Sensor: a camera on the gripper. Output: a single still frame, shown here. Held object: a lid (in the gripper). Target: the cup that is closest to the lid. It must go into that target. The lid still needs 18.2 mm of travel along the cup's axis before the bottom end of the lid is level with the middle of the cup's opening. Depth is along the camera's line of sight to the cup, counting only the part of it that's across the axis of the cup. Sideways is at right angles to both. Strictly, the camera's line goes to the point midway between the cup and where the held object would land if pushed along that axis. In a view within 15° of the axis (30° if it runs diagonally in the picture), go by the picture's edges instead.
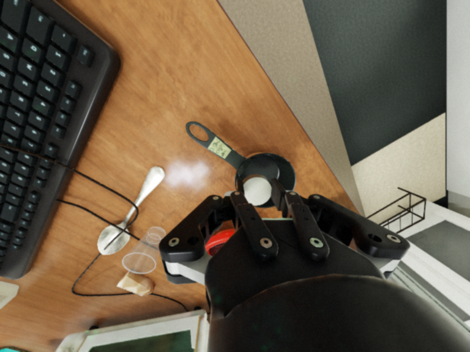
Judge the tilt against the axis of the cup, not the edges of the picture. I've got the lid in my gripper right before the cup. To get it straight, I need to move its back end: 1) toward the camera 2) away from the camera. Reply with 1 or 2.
2

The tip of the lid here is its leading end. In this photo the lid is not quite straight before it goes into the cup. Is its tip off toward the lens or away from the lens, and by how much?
Away from the lens, 7.4°

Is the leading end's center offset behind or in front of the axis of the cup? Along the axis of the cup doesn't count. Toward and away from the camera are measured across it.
in front

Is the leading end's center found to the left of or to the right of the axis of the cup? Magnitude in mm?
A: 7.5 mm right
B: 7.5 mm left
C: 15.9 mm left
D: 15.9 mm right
C

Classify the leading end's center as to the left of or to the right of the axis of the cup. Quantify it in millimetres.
left, 15.9 mm

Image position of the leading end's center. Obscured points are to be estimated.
[255, 188]

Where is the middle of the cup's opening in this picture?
[266, 182]

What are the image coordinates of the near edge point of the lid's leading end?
[248, 175]

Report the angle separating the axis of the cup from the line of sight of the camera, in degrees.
31.2 degrees

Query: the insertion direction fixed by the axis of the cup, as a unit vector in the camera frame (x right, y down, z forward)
[-0.07, -0.40, 0.92]

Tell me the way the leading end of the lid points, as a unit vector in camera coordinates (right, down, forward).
[-0.02, -0.29, 0.96]

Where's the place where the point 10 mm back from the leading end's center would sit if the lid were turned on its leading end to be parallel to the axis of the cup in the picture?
[256, 192]

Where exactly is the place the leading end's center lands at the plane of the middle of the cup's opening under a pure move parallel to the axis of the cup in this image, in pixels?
[252, 182]
